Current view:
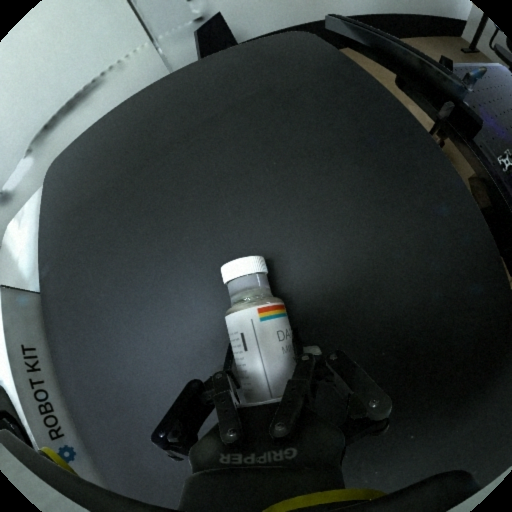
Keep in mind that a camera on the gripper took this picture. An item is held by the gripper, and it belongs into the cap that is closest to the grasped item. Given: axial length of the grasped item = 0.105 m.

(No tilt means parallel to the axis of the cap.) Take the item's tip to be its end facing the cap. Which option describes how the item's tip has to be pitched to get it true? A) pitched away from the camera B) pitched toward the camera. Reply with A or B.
B
